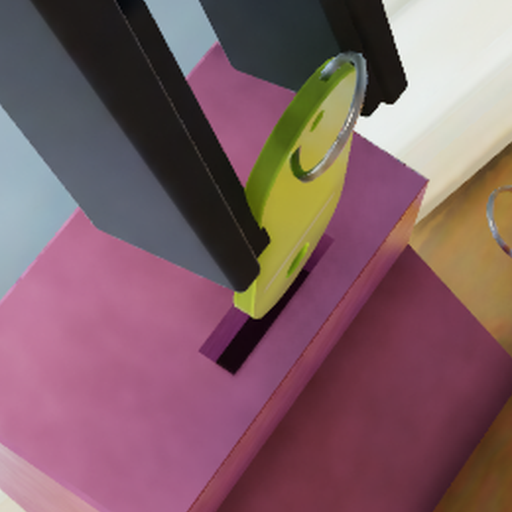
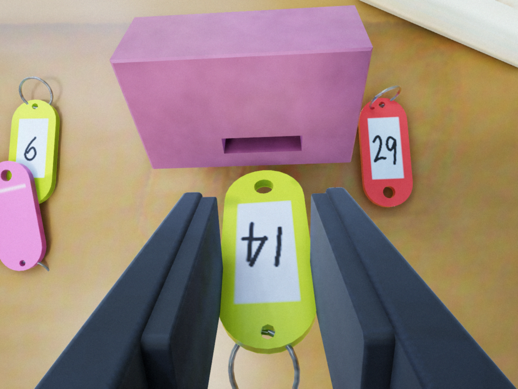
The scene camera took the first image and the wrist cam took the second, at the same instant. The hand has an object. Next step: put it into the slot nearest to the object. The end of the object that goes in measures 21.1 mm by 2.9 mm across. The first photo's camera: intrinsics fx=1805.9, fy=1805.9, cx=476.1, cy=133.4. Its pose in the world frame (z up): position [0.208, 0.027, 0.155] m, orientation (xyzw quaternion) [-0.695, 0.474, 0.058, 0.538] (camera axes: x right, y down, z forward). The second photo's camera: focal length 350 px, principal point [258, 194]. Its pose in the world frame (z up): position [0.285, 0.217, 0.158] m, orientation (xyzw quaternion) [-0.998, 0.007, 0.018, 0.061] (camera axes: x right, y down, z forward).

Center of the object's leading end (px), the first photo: [285, 273]
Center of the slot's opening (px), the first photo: [267, 294]
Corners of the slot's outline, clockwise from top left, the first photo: [299, 216], [334, 239], [234, 375], [197, 351]
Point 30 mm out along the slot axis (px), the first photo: [280, 213]
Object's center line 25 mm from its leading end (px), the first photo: [295, 194]
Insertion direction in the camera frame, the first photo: [-0.16, 0.41, 0.90]
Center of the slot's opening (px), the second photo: [262, 144]
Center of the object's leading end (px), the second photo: [263, 174]
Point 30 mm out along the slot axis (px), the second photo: [261, 224]
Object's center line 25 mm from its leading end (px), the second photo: [265, 245]
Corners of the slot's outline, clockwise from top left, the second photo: [221, 138], [302, 135], [301, 150], [224, 153]
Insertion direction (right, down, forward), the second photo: [0.01, -0.75, 0.66]
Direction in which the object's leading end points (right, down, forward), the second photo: [-0.01, -0.73, 0.69]
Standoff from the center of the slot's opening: 10.6 mm
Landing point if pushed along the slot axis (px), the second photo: [263, 149]
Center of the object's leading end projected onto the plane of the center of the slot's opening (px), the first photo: [280, 300]
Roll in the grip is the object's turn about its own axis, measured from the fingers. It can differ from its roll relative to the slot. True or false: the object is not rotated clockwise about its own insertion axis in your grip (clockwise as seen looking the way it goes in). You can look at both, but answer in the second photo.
True
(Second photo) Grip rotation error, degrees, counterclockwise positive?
+3°
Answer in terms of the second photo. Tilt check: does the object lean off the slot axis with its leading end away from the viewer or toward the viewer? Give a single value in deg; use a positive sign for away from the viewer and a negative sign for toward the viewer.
2
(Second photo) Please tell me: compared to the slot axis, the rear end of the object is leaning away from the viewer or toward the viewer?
Toward
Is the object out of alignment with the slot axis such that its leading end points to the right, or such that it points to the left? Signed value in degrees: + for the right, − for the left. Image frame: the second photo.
-1
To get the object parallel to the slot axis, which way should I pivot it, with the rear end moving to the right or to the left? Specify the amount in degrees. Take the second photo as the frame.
Left, 1 deg
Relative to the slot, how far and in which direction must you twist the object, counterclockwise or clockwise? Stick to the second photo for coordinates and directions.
Twist it 2° clockwise.
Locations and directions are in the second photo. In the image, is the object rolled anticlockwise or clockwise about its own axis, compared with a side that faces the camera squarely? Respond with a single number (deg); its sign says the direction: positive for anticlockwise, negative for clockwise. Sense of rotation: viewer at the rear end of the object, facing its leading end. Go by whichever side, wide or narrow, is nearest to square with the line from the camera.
3
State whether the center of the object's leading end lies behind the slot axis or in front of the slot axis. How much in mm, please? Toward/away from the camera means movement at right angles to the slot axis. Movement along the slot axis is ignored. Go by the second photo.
Behind, 1.9 mm
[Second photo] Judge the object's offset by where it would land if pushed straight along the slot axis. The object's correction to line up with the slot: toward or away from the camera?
Toward
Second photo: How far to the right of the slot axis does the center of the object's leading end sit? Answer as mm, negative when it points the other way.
0.5
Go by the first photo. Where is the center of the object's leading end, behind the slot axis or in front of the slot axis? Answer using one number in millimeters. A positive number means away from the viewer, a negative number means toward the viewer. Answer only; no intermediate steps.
-0.5
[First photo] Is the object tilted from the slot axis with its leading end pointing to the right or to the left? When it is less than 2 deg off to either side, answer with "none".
none
